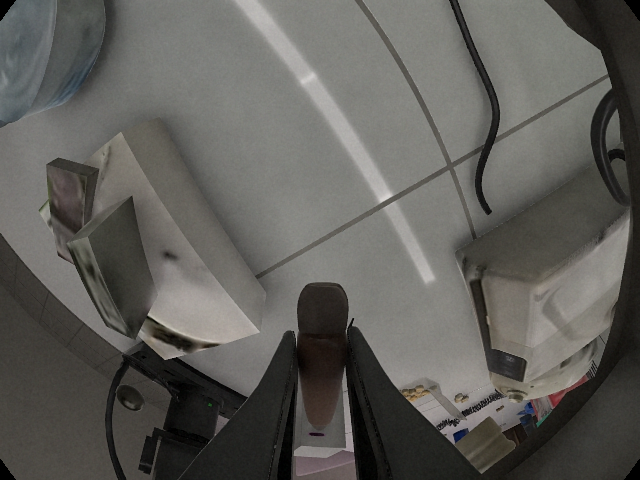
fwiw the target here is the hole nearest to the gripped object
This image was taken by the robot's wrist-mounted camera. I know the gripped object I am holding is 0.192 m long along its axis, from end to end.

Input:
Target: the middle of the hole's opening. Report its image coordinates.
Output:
(316, 434)
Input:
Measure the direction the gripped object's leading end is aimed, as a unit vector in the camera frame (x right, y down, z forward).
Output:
[-0.01, 0.78, 0.62]
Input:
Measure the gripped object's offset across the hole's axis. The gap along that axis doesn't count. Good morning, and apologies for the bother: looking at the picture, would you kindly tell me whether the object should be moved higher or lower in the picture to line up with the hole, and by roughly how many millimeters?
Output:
Lower, by 2.8 mm
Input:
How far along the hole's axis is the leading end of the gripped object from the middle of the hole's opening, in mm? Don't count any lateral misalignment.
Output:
5.1 mm
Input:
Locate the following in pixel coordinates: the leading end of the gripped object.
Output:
(319, 430)
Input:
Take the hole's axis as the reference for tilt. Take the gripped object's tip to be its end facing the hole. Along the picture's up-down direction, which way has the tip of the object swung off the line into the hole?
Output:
Upward
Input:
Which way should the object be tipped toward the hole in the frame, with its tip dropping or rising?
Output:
dropping
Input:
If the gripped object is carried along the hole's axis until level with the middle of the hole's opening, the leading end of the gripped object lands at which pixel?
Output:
(317, 431)
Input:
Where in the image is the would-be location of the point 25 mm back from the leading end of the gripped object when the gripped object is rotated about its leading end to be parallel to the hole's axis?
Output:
(329, 422)
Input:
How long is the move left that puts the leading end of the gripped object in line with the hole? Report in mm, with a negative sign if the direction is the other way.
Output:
0.9
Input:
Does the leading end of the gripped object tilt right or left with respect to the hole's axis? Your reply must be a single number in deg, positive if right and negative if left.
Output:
17
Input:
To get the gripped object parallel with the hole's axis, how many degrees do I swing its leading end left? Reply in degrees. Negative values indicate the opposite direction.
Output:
17
